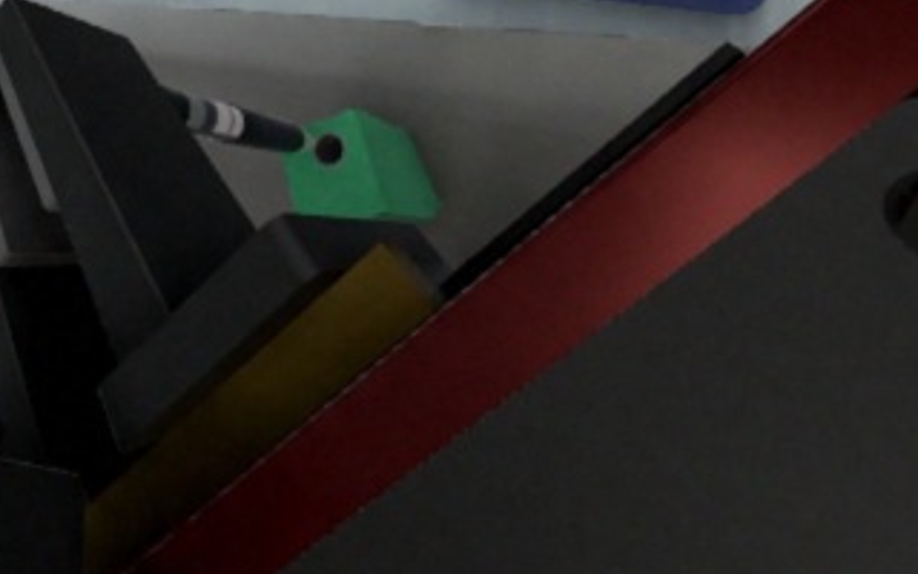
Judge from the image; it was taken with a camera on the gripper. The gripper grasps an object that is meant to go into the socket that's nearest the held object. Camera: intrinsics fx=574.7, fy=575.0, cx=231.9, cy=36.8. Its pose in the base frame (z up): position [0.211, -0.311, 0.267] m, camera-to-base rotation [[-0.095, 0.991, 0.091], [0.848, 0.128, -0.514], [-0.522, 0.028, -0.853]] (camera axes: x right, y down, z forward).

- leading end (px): [313, 144]
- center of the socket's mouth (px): [328, 149]
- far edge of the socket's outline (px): [315, 145]
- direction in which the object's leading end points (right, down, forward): [0.56, 0.25, 0.79]
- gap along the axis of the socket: 19.3 mm
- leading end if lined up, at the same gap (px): [305, 142]
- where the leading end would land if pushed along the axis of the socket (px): [336, 151]
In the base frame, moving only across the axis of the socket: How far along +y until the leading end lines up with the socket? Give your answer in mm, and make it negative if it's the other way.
-3.3
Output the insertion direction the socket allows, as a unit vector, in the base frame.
[0.30, 0.12, -0.95]
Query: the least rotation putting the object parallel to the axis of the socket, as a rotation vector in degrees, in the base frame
[1, -2, 0]
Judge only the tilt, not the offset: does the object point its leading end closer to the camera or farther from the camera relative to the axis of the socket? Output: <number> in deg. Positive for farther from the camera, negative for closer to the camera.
1
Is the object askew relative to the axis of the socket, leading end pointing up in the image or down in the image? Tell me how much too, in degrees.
up, 2 degrees
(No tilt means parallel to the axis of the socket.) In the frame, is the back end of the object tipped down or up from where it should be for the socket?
down
